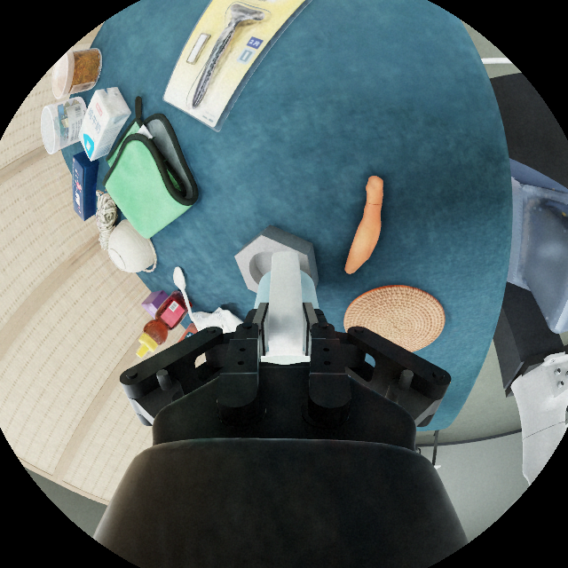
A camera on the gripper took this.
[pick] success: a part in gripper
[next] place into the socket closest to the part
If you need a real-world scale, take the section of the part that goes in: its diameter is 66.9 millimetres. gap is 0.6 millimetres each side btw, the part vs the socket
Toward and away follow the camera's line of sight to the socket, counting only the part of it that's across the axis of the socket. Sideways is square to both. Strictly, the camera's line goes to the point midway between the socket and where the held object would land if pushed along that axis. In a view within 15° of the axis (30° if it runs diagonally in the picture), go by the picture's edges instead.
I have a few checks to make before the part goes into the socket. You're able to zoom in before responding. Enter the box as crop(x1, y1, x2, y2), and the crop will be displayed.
crop(220, 200, 390, 370)
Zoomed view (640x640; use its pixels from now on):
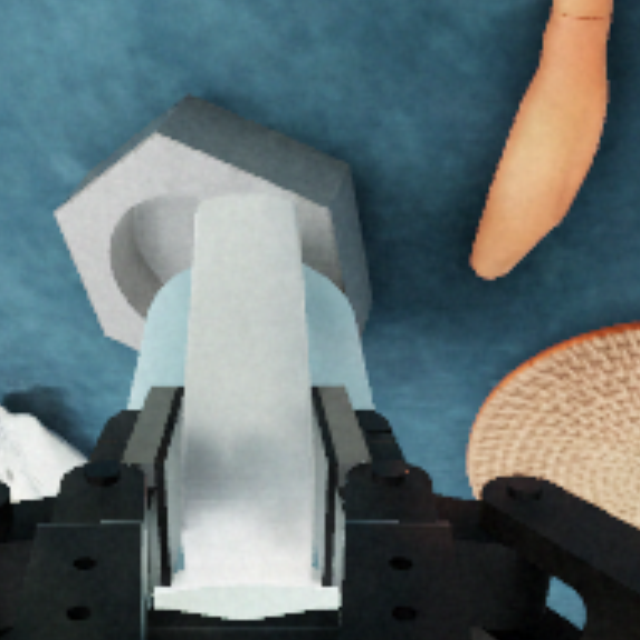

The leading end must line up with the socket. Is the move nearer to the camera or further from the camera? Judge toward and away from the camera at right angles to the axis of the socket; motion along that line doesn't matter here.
Further

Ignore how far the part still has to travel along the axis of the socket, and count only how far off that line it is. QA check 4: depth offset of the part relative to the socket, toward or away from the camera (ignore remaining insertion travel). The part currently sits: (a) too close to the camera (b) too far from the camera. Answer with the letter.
a

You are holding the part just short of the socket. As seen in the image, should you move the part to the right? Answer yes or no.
No

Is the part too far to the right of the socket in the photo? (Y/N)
Y

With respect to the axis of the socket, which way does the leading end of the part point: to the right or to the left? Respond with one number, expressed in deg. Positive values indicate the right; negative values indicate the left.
-19

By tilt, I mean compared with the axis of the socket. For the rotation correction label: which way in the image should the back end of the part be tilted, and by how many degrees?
Left, 19°

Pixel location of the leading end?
[250, 326]

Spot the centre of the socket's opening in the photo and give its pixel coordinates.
[201, 281]

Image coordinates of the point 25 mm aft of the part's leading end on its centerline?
[250, 389]

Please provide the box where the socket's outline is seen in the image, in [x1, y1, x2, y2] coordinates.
[108, 194, 300, 356]

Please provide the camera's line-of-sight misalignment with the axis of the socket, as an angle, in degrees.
46

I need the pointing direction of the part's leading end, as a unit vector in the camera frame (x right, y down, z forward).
[0.01, -0.73, 0.68]

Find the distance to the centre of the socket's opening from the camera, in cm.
27.4 cm

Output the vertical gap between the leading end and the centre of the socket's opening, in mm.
15

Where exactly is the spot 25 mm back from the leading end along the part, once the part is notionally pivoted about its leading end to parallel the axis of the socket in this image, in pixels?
[223, 382]

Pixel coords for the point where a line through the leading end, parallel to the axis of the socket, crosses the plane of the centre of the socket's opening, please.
[265, 295]
